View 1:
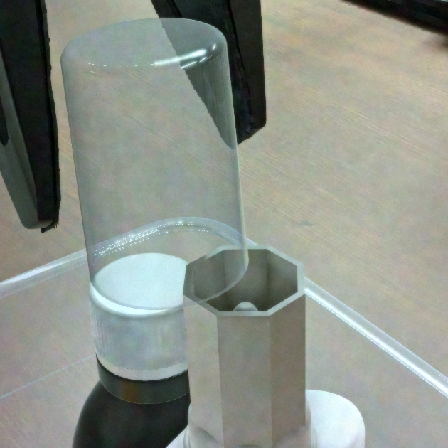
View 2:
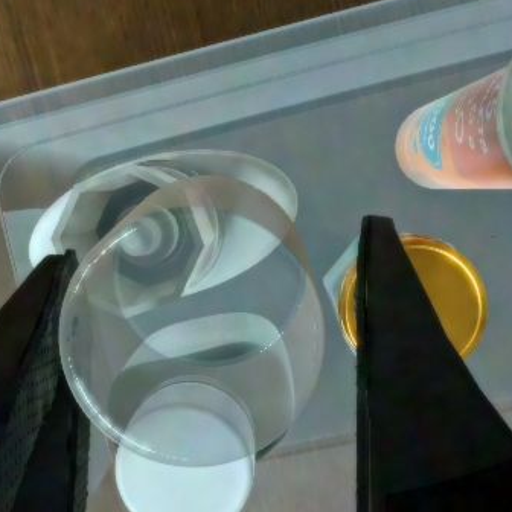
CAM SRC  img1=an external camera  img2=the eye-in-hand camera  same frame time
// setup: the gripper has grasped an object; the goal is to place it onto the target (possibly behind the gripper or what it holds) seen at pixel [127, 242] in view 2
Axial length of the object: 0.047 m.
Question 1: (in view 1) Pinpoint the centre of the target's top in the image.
[244, 278]

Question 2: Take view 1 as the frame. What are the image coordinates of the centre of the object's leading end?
[169, 265]

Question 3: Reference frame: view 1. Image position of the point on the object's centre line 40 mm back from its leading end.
[146, 76]

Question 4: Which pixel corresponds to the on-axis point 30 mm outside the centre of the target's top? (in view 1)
[239, 147]

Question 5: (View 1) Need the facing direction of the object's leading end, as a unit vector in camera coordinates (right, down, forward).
[0.09, 0.90, 0.44]

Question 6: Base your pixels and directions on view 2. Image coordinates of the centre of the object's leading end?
[208, 272]

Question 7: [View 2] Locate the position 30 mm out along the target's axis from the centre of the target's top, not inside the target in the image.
[93, 256]

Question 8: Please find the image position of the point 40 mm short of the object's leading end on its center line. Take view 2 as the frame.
[193, 329]

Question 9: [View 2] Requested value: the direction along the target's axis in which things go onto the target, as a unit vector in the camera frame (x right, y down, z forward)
[0.07, -0.09, 0.99]

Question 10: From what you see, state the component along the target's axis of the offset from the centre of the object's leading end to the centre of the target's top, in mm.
4.6 mm

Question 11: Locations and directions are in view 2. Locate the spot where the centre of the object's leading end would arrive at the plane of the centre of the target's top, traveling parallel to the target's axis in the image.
[210, 269]

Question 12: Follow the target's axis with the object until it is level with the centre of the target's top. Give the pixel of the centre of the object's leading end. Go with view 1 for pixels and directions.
[170, 284]

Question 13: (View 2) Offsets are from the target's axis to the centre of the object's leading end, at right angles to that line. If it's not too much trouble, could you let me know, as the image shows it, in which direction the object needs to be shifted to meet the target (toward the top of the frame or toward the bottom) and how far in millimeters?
Toward the top of the frame, 4.6 mm

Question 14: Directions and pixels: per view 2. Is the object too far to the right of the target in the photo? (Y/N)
Y

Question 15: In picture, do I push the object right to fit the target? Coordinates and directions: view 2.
No

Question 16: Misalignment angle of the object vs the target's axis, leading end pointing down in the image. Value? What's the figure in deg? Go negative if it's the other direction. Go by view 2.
-4

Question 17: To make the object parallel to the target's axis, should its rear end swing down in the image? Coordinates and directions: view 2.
no

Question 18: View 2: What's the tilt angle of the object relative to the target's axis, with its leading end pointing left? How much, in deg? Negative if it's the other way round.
+1

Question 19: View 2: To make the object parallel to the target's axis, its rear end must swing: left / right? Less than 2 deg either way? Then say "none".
none

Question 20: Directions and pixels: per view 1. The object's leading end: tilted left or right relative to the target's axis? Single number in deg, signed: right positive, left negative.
+2

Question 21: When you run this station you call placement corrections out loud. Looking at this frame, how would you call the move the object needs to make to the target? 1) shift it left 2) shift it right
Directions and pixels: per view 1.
2

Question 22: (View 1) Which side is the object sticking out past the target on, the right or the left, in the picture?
left
